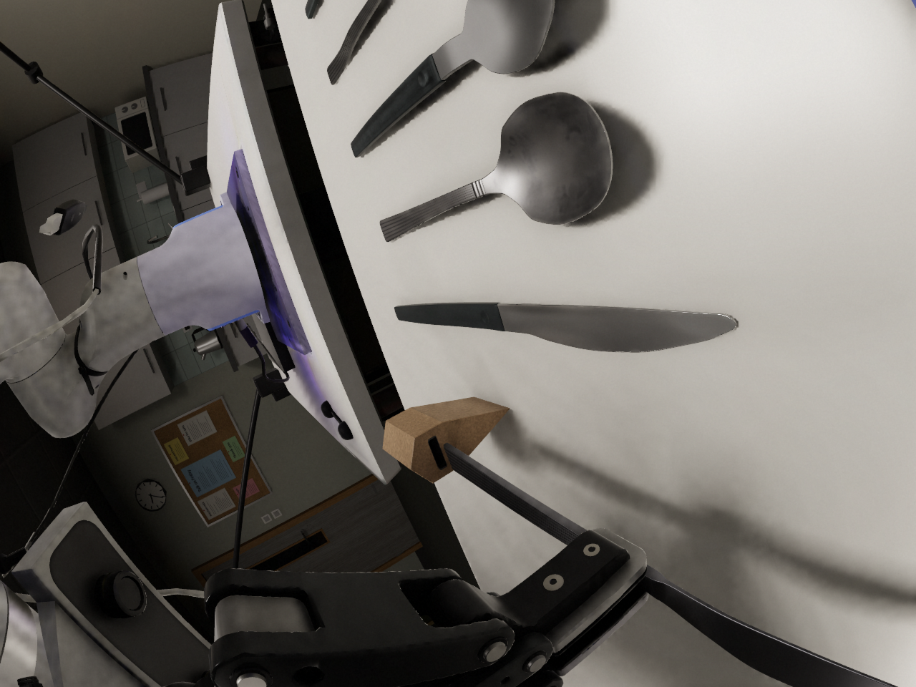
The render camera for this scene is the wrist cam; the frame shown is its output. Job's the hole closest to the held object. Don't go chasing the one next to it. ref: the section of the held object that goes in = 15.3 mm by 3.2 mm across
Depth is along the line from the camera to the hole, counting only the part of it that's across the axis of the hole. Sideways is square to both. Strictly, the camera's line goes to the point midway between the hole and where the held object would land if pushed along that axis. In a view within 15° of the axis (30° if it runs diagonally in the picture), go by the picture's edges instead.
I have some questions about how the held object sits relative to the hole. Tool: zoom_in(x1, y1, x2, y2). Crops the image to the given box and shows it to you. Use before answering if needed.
zoom_in(430, 410, 540, 520)
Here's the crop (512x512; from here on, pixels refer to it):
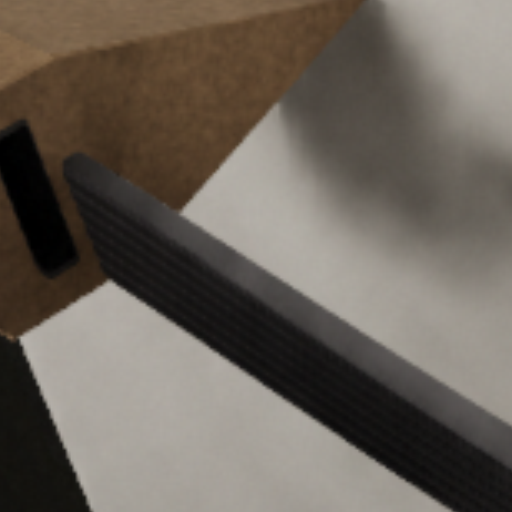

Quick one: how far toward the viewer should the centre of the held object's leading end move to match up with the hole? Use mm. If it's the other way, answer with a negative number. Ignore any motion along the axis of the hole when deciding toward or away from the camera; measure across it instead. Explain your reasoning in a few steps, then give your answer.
Leading end at [87, 212], hole at [34, 202]
Gap along the axis ≈ 3.9 mm
Pushed straight in, it lands at [68, 201]
Its miss has a component of 28.9 px away from the viewer
Scale that way ≈ 7.92 px/mm
Offset = 28.9 / 7.92 = 3.6 mm
=> 3.6

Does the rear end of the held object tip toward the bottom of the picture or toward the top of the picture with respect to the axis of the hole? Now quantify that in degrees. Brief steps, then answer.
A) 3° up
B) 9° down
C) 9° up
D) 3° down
Leading end at [87, 212]
50 mm back along its center line: [388, 413]
If it were straight, that would be at [399, 383]
The difference has a component of 31.6 px toward the bottom of the picture
At about 12.0 px/mm, that's 31.6 / 12.0 = 2.6 mm
Its rear end leans asin(2.6 / 50) = 3° that way, so its leading end points toward the top of the picture
=> D

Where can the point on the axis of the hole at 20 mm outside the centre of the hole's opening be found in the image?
[138, 262]

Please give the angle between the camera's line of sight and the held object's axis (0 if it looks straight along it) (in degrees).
37

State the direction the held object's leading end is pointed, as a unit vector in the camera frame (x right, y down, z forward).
[-0.51, -0.13, 0.85]
